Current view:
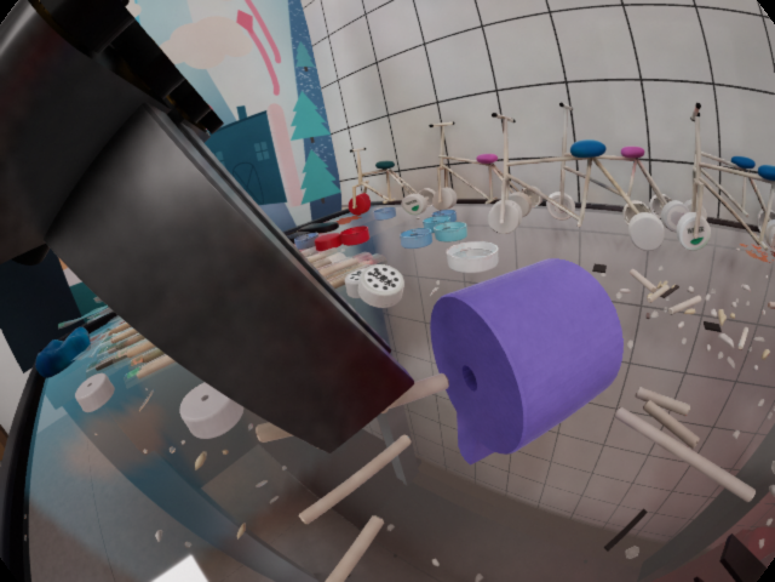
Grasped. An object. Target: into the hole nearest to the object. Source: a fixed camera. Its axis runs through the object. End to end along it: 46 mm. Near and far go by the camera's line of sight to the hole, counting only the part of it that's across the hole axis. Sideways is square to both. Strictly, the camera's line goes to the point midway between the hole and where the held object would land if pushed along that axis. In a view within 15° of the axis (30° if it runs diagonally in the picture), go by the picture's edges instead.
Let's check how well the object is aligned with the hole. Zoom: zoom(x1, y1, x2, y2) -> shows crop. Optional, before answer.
zoom(380, 300, 510, 430)
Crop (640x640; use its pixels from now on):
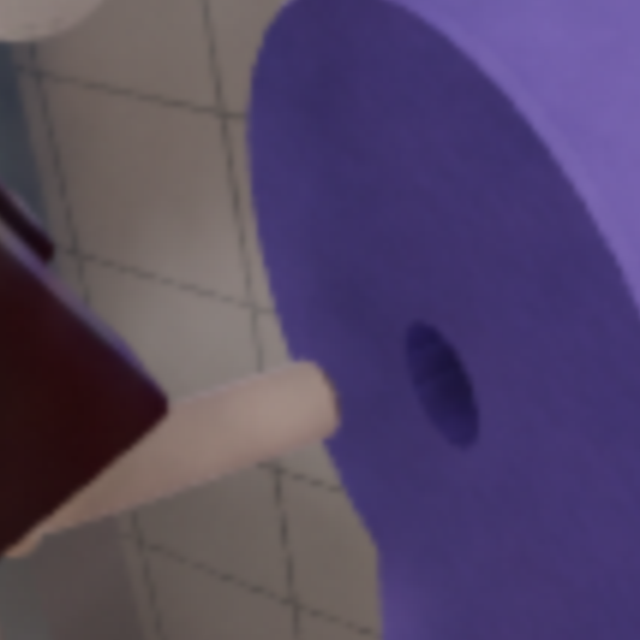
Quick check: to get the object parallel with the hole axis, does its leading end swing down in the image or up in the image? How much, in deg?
3° up
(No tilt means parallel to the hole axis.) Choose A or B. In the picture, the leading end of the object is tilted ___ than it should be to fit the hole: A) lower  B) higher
A
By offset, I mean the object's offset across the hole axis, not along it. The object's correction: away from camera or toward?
Toward the camera.
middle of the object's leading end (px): (325, 395)
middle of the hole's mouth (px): (440, 384)
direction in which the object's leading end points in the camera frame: [0.93, -0.21, 0.29]
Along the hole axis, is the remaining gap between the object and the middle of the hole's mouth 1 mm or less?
no
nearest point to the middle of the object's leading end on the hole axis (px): (351, 424)
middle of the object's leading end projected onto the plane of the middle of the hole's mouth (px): (413, 357)
